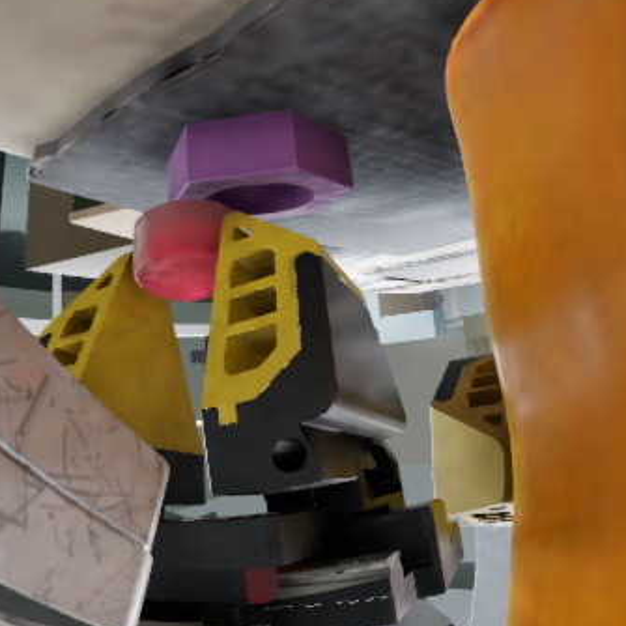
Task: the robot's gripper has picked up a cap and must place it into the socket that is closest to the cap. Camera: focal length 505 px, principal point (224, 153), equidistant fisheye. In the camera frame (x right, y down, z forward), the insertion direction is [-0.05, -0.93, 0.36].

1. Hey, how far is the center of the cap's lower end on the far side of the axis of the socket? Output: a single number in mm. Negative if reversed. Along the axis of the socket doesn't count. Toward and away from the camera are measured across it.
-2
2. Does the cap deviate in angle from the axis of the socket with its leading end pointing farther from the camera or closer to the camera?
Farther
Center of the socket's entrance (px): (258, 200)
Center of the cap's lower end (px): (188, 228)
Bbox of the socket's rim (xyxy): [202, 183, 314, 215]
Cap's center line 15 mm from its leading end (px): (190, 273)
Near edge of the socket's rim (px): (262, 183)
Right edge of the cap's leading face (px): (243, 223)
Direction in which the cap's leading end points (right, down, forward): [-0.08, -0.76, 0.64]
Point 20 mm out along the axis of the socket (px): (263, 266)
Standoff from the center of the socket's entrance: 8 mm
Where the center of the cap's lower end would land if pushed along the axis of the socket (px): (187, 202)
